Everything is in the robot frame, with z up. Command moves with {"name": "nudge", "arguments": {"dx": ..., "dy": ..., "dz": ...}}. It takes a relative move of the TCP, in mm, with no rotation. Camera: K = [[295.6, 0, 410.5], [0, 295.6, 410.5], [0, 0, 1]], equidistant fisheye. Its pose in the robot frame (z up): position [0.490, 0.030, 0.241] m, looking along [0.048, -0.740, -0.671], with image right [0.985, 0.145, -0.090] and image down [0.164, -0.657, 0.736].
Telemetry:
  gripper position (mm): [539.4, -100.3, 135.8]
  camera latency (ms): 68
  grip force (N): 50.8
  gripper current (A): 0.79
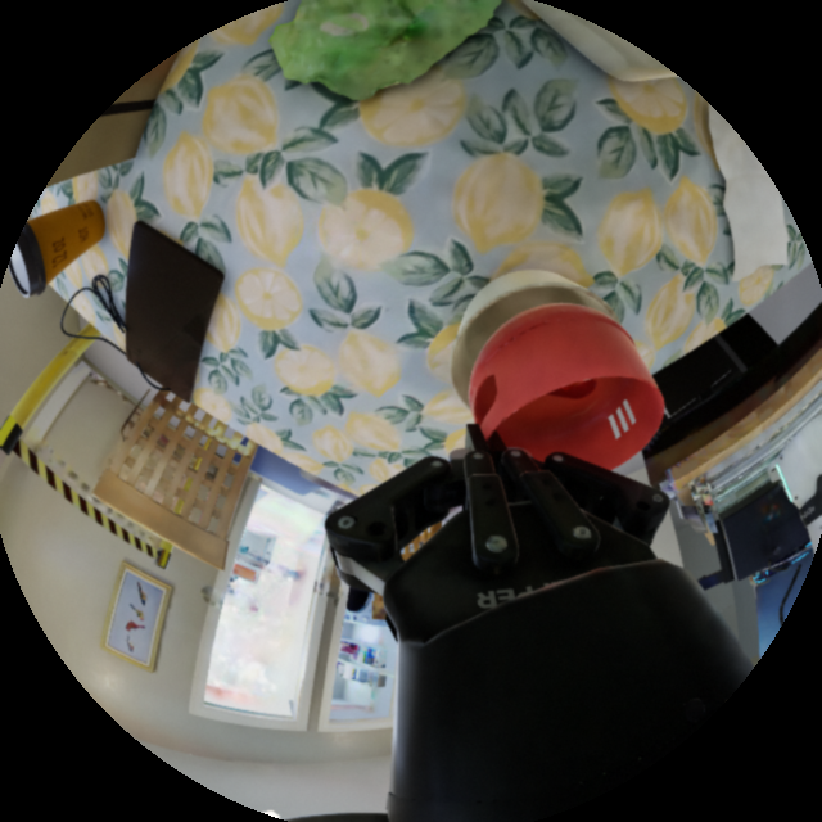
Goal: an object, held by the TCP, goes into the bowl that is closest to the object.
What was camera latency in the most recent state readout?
68 ms
